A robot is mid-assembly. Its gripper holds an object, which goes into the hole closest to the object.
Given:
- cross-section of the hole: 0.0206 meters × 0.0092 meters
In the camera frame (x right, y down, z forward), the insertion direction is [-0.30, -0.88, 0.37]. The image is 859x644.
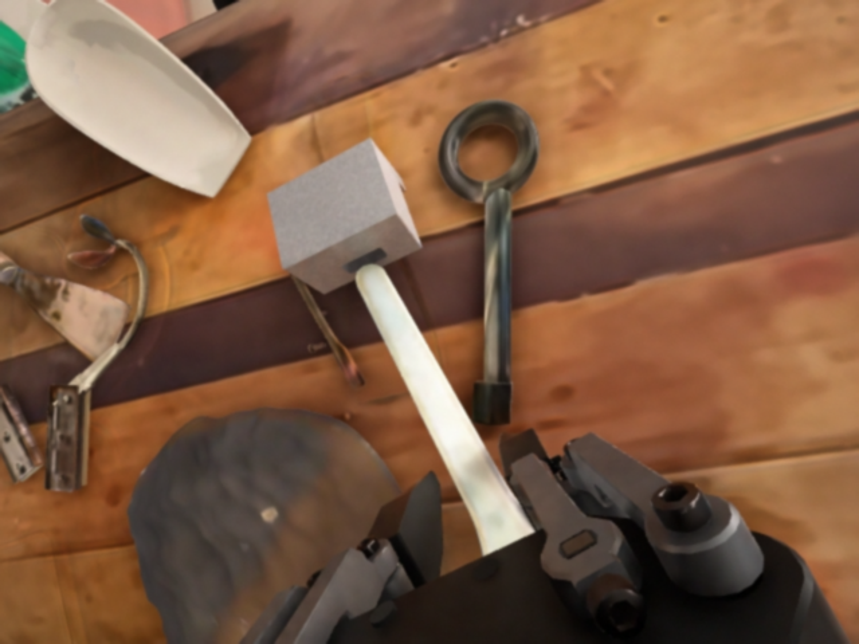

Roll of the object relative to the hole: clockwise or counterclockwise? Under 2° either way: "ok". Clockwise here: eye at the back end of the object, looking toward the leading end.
clockwise

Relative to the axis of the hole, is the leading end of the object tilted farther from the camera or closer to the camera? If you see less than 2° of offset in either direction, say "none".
closer

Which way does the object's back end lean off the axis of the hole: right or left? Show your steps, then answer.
Leading end at [364, 266]
50 mm back along its center line: [417, 364]
If it were straight, that would be at [395, 369]
The difference has a component of 23.2 px right
At about 2.44 px/mm, that's 23.2 / 2.44 = 9.5 mm
Its back end leans asin(9.5 / 50) = 11° that way, so its leading end points left
So: right

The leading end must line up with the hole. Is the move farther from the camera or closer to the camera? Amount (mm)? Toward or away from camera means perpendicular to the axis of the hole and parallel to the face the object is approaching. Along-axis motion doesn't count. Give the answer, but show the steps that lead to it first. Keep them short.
Leading end at [364, 266], hole at [364, 261]
Gap along the axis ≈ 4.3 mm
Pushed straight in, it lands at [362, 258]
Its miss has a component of 2.7 px closer to the camera
Scale that way ≈ 1.21 px/mm
Offset = 2.7 / 1.21 = 2.2 mm
So: farther, 2.2 mm

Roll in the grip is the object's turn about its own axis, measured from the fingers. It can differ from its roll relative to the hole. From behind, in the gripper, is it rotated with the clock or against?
with

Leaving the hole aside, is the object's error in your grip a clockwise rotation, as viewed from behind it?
Yes

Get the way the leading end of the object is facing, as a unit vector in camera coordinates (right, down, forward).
[-0.48, -0.85, 0.20]

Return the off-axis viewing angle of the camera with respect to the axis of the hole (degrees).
57°

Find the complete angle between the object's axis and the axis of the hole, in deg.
14°
